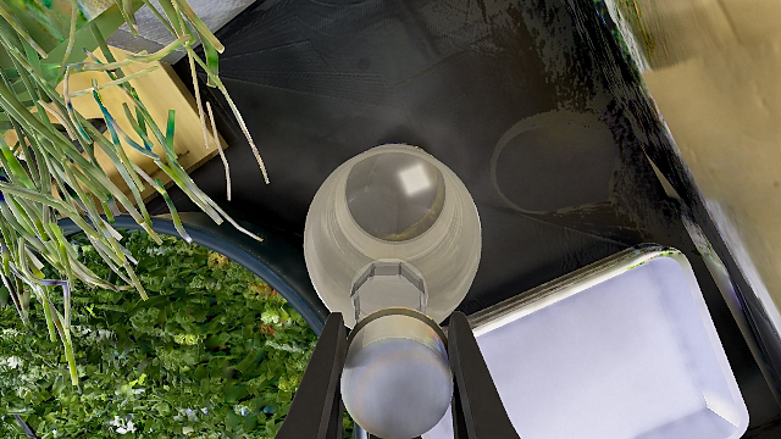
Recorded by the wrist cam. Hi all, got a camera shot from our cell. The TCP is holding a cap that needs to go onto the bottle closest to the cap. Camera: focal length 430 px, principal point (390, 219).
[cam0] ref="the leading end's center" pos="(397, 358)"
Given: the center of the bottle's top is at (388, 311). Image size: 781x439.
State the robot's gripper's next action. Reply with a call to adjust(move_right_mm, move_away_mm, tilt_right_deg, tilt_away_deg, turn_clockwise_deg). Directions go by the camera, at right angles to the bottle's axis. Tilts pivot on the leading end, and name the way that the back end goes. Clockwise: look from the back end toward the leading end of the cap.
adjust(-3.3, -11.2, 0, 4, 0)
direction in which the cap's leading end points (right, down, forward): [0.02, -0.13, 0.99]
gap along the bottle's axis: 9.0 mm
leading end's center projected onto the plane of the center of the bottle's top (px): (397, 344)
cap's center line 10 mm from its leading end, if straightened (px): (397, 377)
